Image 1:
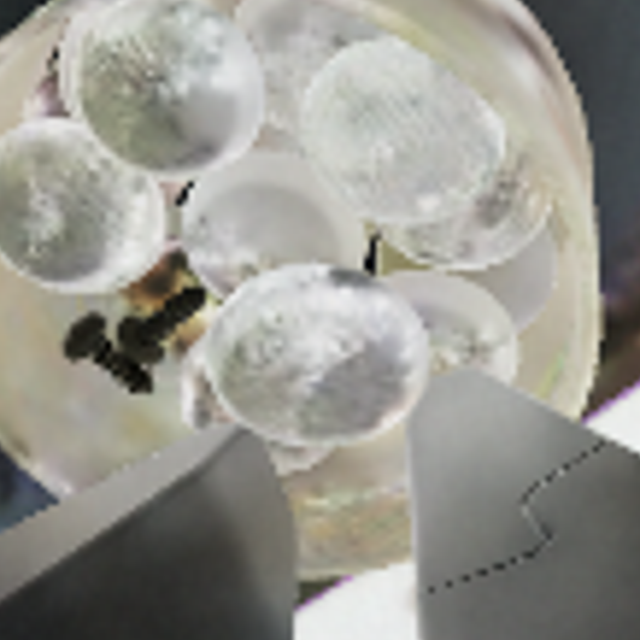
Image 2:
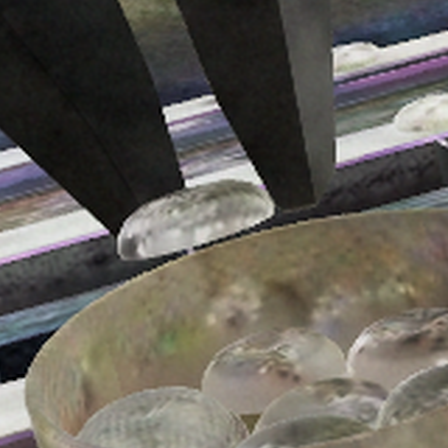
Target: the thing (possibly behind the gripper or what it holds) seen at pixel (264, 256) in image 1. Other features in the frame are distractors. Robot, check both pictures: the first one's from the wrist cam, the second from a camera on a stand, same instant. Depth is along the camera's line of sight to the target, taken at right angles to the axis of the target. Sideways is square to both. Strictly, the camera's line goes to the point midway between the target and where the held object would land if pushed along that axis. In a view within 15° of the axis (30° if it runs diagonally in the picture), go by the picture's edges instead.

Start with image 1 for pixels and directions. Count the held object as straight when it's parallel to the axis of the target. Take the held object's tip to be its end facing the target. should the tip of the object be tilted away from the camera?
yes
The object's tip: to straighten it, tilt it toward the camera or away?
Away, by 3.1°.
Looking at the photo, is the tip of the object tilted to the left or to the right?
To the left.
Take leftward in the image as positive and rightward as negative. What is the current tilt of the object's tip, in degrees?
11.1°
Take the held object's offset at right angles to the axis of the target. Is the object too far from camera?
No
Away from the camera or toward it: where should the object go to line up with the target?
Away from it
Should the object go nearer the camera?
No
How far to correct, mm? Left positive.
6 mm
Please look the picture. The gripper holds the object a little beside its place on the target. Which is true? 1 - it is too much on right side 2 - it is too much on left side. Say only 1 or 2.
1
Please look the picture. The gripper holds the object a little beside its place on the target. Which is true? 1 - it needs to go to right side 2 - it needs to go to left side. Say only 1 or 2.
2
